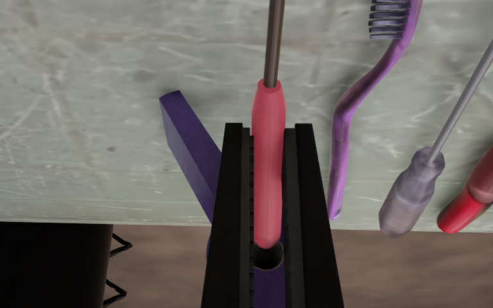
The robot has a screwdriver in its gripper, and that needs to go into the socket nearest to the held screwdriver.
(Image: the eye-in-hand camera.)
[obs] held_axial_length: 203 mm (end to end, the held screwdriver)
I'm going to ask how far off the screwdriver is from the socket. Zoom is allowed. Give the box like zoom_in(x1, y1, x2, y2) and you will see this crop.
zoom_in(200, 170, 330, 300)
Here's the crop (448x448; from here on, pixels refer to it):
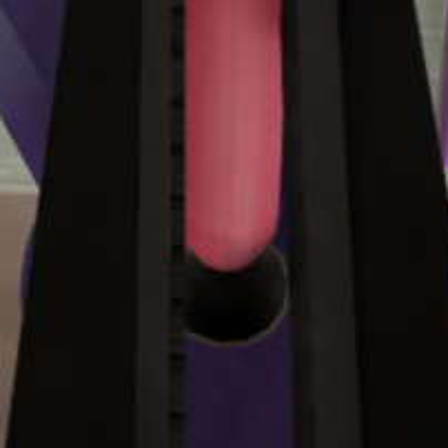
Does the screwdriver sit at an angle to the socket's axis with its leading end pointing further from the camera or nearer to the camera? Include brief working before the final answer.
Leading end at [226, 241]
30 mm back along its center line: [237, 60]
If it were straight, that would be at [243, 111]
The difference has a component of 52.6 px further from the camera
At about 10.21 px/mm, that's 52.6 / 10.21 = 5.2 mm
Its rear end leans asin(5.2 / 30) = 10° that way, so its leading end points nearer to the camera
So: Nearer
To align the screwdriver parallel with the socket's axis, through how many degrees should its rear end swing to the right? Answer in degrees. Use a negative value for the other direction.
2
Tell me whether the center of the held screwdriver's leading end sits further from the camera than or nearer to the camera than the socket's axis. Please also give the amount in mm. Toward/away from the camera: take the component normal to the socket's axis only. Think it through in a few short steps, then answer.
Leading end at [226, 241], socket at [225, 284]
Gap along the axis ≈ 2.0 mm
Pushed straight in, it lands at [225, 249]
Its miss has a component of 35.3 px further from the camera
Scale that way ≈ 9.38 px/mm
Offset = 35.3 / 9.38 = 3.8 mm
So: Further, 3.8 mm
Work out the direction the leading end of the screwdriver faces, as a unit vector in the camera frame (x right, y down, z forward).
[-0.01, 0.65, 0.76]
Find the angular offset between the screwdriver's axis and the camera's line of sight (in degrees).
32°
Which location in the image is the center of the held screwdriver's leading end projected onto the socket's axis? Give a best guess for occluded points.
[226, 277]
